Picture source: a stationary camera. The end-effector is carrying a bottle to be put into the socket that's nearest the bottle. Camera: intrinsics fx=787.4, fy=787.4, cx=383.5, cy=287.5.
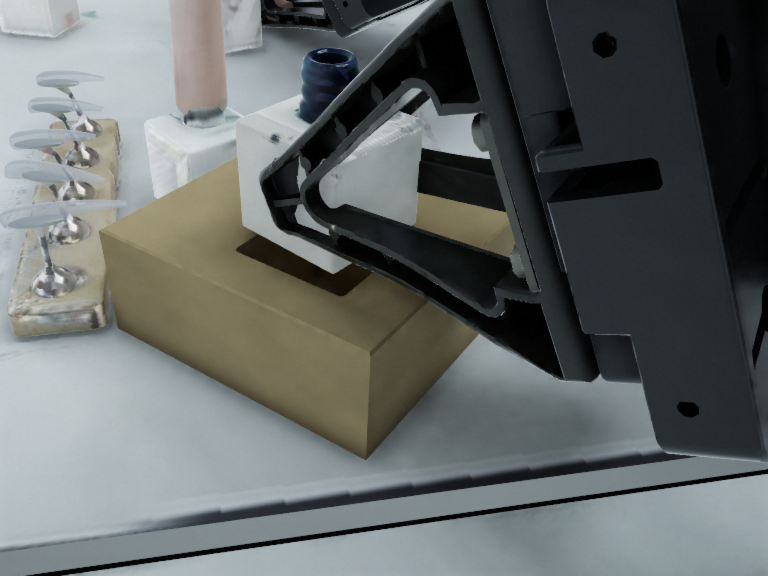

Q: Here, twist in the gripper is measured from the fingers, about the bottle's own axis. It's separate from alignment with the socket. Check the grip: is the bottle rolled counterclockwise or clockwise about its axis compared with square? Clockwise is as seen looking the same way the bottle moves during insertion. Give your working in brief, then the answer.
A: Across its lower end, its midline runs from x=286, y=204 to x=377, y=250
Square in the fingers, that would run from x=280, y=207 to x=382, y=246
So it's rolled about 7° clockwise
Answer: Clockwise
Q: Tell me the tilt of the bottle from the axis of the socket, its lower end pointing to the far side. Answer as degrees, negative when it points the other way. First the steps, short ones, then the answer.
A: Lower end at x=330, y=226
30 mm back along its center line: x=330, y=107
If it were straight, that would be at x=330, y=107
The difference has a component of 0.4 px to the near side
At about 1.88 px/mm, that's 0.4 / 1.88 = 0.2 mm
Its upper end leans asin(0.2 / 30) = 0° that way
Answer: 0
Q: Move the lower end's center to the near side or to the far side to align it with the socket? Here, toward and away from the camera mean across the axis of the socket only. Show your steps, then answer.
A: Lower end at x=330, y=226, socket at x=327, y=242
Gap along the axis ≈ 3.1 mm
Pushed straight in, it lands at x=330, y=237
Its miss has a component of 5.5 px to the far side
Scale that way ≈ 2.27 px/mm
Offset = 5.5 / 2.27 = 2.4 mm
Answer: Near side
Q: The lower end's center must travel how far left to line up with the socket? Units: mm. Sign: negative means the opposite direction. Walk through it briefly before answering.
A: Lower end at x=330, y=226, socket at x=327, y=242
Gap along the axis ≈ 3.1 mm
Pushed straight in, it lands at x=330, y=237
Its miss has a component of 2.8 px right
Scale that way ≈ 4.21 px/mm
Offset = 2.8 / 4.21 = 0.7 mm
Answer: 0.7
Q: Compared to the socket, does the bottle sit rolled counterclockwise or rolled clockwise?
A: Clockwise
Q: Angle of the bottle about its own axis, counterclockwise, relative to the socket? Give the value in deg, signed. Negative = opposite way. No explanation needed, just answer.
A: -7
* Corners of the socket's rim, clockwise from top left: x=233, y=250, x=314, y=197, x=417, y=235, x=342, y=297
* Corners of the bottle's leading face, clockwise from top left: x=240, y=227, x=327, y=183, x=417, y=225, x=333, y=278
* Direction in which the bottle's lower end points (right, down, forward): [-0.04, 0.80, 0.59]
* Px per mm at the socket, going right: 4.2
